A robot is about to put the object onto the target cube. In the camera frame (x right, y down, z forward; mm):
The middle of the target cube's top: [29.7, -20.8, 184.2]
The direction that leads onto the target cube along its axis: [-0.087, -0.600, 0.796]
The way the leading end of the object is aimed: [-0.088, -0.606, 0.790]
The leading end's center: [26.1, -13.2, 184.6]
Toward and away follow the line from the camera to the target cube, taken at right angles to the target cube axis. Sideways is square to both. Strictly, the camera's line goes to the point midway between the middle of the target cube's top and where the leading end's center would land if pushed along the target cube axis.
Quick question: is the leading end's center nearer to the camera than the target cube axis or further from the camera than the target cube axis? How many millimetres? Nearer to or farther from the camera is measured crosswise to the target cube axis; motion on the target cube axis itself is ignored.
4.3 mm further
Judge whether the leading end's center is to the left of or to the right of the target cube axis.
left
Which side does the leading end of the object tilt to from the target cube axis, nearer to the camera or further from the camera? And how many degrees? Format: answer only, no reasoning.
0°
